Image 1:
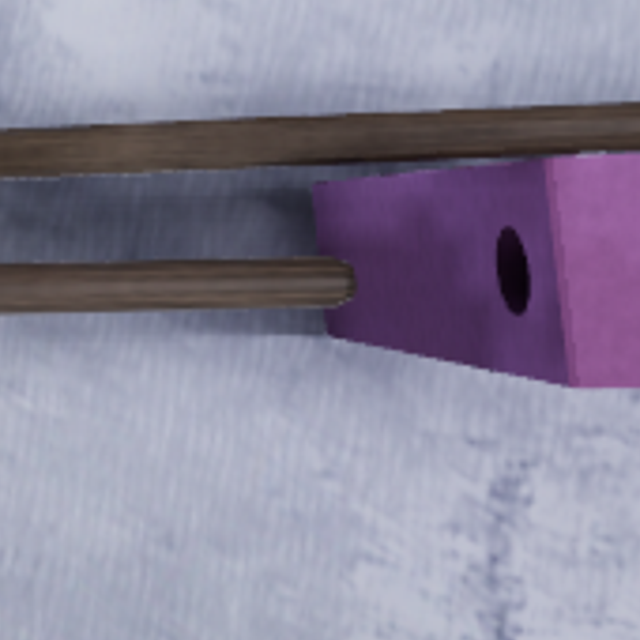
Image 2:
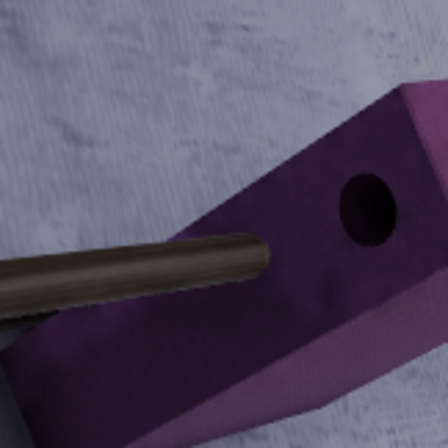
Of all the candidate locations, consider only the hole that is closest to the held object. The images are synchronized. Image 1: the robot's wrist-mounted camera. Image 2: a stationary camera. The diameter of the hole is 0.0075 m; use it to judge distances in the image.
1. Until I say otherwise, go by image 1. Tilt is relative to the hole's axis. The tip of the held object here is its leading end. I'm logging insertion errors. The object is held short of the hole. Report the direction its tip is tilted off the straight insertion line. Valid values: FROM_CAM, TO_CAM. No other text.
FROM_CAM
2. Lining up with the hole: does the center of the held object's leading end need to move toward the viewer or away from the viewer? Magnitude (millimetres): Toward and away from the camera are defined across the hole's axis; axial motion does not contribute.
6 mm toward
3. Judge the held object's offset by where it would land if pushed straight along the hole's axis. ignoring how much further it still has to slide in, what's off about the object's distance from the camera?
it's too far
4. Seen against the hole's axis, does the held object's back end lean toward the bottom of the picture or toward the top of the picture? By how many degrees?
1 degree up
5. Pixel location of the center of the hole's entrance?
[512, 271]
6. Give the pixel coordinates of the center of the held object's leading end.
[349, 280]
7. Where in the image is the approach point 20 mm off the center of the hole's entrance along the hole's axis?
[258, 279]
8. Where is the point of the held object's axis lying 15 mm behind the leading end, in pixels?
[173, 284]
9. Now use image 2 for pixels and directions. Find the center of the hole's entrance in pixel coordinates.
[367, 210]
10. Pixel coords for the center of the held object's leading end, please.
[256, 254]
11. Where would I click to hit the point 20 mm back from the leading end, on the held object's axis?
[119, 273]
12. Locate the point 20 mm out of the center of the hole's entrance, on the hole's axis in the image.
[235, 233]
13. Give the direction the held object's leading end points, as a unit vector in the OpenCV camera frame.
[0.56, -0.20, 0.81]
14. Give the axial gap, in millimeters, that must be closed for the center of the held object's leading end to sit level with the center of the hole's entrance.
11 mm
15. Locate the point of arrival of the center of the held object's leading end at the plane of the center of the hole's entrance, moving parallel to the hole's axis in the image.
[327, 241]
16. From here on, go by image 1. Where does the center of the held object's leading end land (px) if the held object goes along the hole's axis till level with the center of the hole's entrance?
[486, 276]
